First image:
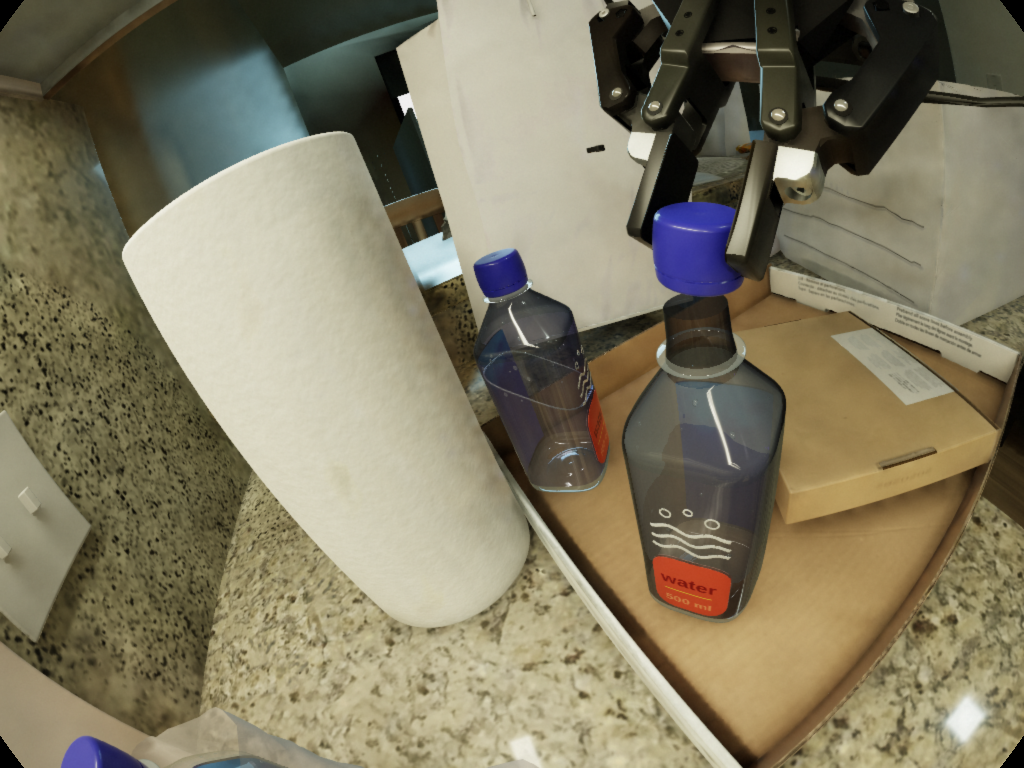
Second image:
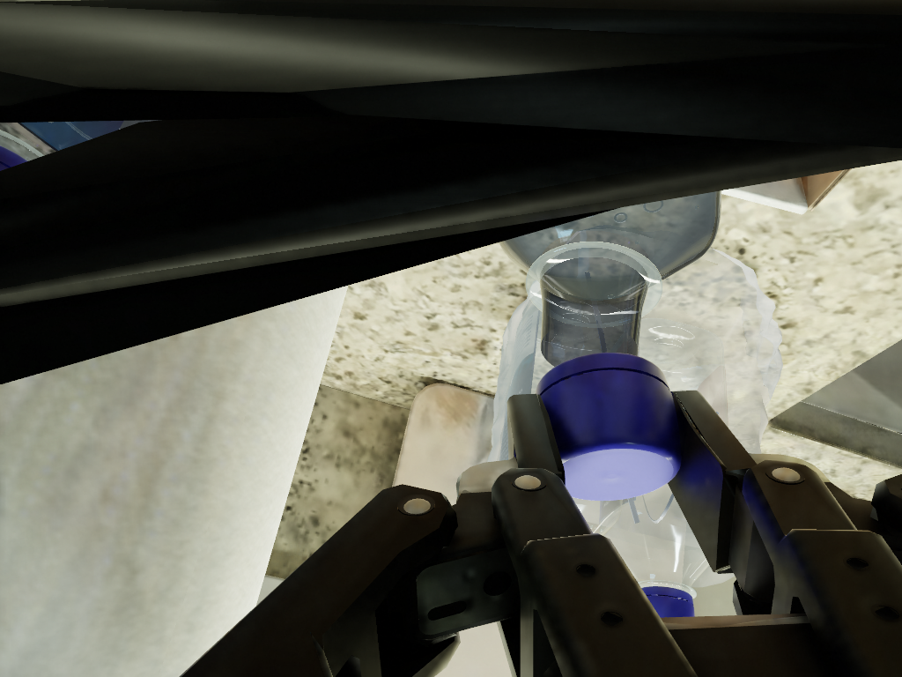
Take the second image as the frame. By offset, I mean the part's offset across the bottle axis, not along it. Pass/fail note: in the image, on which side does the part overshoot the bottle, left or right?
Right

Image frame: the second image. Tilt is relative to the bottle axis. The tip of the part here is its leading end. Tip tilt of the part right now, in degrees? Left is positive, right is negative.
+9°

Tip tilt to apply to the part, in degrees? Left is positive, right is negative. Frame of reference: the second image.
-9°
